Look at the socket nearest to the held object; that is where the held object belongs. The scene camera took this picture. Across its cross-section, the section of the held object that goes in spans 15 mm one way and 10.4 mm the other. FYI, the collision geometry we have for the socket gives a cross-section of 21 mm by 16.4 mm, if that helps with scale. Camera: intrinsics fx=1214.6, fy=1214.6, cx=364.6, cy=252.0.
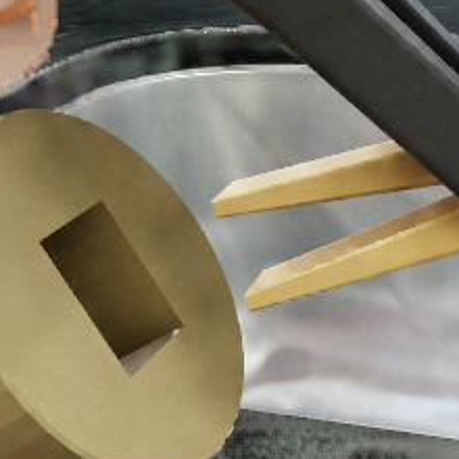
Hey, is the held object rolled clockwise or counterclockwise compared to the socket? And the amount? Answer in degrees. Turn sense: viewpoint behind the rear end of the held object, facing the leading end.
Clockwise, 1 degree

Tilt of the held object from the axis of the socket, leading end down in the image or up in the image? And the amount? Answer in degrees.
Up, 13 degrees

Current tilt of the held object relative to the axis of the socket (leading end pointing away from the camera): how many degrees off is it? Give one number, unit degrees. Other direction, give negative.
-11

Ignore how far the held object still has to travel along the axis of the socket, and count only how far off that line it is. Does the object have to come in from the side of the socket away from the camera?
Yes

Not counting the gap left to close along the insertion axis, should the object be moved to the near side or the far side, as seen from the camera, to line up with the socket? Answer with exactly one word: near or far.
near

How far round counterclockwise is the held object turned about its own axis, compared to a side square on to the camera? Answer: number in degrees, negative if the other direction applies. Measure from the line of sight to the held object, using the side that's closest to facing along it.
12
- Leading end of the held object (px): (241, 245)
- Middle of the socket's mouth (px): (115, 286)
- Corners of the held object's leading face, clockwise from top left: (210, 201), (232, 181), (268, 286), (249, 312)
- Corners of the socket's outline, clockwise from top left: (38, 241), (101, 200), (183, 326), (130, 378)
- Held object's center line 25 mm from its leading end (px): (425, 196)
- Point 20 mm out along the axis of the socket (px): (228, 223)
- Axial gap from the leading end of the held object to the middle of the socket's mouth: 18.6 mm
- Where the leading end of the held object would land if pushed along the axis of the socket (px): (137, 302)
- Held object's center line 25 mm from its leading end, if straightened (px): (398, 159)
